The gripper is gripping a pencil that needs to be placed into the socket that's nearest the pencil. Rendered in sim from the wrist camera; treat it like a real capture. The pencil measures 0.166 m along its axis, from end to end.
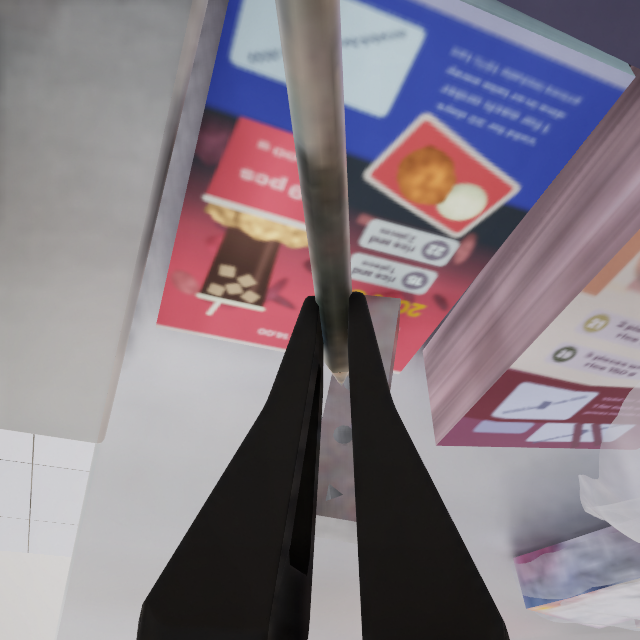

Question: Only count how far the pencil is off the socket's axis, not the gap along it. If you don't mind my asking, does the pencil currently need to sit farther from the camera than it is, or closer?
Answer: closer
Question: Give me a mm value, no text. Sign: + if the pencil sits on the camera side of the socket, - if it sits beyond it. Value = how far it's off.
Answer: -5.5
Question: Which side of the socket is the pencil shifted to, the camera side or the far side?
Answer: The far side, 5.5 mm.
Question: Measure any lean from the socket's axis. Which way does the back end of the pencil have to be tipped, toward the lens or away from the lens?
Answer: Away from the lens
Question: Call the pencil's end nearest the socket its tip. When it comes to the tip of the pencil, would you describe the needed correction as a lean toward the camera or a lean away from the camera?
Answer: Toward
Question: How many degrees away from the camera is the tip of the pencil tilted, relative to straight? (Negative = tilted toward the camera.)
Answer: 6°
